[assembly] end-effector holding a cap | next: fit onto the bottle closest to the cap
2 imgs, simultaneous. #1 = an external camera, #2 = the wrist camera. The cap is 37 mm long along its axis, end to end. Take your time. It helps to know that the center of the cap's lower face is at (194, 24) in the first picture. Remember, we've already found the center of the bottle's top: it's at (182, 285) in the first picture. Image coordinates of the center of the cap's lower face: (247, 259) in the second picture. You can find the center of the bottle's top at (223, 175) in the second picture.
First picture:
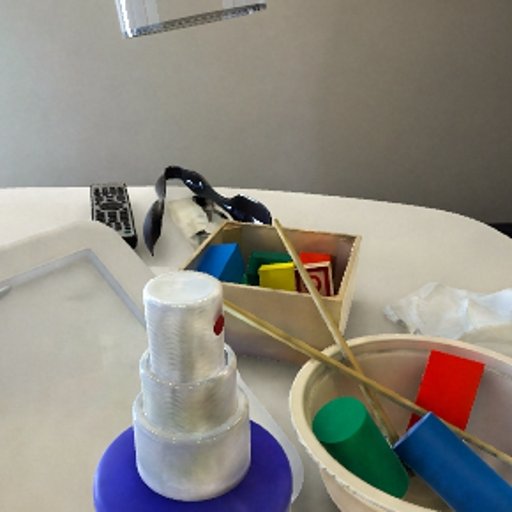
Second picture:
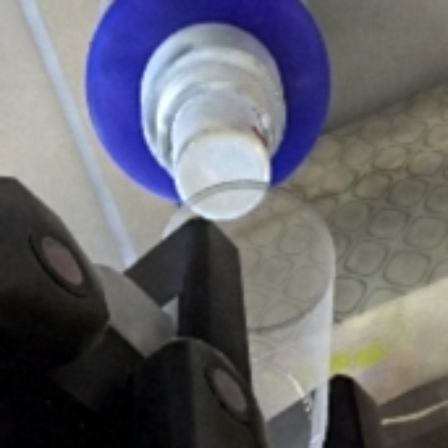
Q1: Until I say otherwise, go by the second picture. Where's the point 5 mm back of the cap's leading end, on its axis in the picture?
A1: (245, 278)
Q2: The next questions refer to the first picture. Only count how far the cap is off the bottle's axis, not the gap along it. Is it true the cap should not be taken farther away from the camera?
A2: Yes
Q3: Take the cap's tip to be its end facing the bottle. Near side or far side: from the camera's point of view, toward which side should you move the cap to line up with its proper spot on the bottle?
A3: Near side
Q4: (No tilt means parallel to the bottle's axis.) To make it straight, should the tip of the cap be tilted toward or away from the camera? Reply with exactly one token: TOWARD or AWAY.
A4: AWAY
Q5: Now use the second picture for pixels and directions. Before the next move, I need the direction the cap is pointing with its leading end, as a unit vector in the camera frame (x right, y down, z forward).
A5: [0.05, -0.57, 0.82]
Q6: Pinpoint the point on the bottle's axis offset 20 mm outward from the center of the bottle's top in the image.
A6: (230, 219)
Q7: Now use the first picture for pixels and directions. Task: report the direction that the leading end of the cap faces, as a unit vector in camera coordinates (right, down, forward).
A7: [0.17, 0.86, 0.49]
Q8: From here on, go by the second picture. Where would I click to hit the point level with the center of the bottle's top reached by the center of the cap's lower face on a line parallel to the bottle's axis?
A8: (228, 152)
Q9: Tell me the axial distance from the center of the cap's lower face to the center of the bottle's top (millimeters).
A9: 45
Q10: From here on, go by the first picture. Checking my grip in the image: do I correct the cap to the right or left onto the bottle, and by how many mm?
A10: Left, 4 mm
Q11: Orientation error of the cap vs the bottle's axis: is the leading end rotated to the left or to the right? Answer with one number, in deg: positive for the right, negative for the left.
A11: 9.5
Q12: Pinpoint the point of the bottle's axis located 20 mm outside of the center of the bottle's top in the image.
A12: (178, 186)
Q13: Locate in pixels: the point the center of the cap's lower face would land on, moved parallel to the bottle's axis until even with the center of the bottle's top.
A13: (201, 282)
